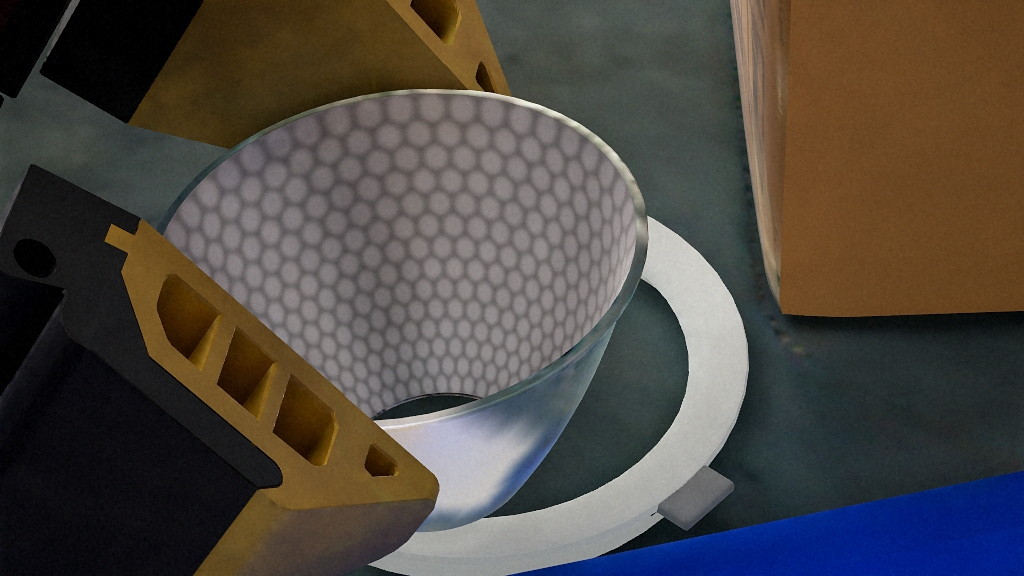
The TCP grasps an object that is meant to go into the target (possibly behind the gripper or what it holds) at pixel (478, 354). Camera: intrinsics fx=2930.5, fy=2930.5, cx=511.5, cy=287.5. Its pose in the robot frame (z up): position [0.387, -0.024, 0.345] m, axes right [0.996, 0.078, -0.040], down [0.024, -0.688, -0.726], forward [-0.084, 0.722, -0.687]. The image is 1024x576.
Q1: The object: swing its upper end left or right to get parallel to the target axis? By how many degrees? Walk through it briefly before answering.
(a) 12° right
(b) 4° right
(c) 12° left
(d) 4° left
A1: Leading end at [434, 459]
30 mm back along its center line: [407, 322]
If it were straight, that would be at [423, 323]
The difference has a component of 15.2 px left
At about 6.6 px/mm, that's 15.2 / 6.6 = 2.3 mm
Its upper end leans asin(2.3 / 30) = 4° that way, so its leading end points right
Answer: b
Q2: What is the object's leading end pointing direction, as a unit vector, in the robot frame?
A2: [0.08, -0.01, -1.00]
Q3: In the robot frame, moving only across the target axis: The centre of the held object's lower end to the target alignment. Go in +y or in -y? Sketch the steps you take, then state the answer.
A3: Move right ≈ 8.4 mm, along [0.99, 0.15, 0.00]
Move away from the camera ≈ 27.8 mm, along [-0.15, 0.99, 0.00]
y: 8.4 × 0.15 + 27.8 × 0.99 = 28.8 mm
Answer: +y
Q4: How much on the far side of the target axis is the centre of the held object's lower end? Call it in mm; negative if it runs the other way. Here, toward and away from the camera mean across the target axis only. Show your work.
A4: Leading end at [434, 459], target at [478, 354]
Gap along the axis ≈ 4.9 mm
Pushed straight in, it lands at [436, 480]
Its miss has a component of 122.2 px toward the camera
Scale that way ≈ 4.4 px/mm
Offset = 122.2 / 4.4 = 27.8 mm
Answer: -27.8
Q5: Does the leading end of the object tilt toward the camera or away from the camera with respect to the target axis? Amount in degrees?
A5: Toward, 1°
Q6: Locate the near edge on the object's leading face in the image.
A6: [439, 535]
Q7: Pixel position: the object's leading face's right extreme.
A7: [538, 445]
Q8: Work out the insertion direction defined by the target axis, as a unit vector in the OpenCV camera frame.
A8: [0.04, 0.73, 0.69]
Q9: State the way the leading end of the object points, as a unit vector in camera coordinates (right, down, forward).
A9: [0.12, 0.73, 0.67]
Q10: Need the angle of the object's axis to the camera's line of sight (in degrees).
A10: 45°
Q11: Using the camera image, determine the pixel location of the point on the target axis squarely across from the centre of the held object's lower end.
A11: [477, 333]
